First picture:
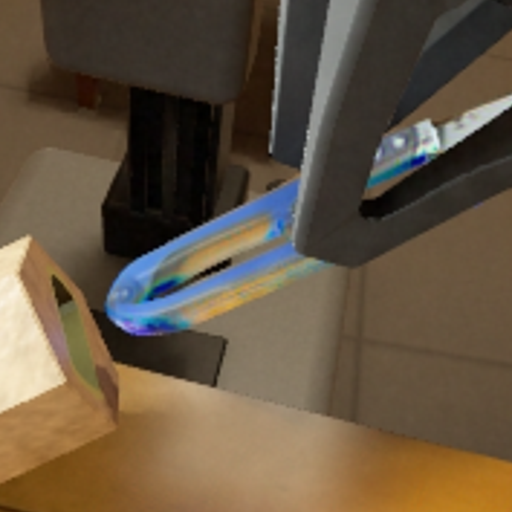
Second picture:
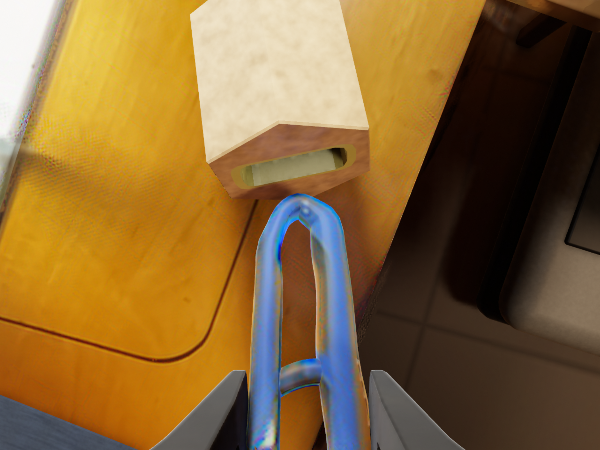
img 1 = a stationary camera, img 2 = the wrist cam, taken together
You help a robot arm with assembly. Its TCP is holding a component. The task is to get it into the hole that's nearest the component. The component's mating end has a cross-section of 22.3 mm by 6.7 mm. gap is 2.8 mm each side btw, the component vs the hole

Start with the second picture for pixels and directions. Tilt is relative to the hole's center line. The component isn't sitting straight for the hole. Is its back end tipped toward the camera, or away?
Toward

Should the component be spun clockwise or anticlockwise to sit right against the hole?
anticlockwise

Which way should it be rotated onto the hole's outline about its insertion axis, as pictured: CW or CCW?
CCW

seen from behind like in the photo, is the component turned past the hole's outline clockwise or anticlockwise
clockwise

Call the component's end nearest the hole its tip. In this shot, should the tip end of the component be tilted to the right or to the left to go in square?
It should be tilted to the left.

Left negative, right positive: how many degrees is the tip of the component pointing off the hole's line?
7.6°

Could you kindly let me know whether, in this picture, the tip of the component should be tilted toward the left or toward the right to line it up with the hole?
The tip should be tilted toward the left.
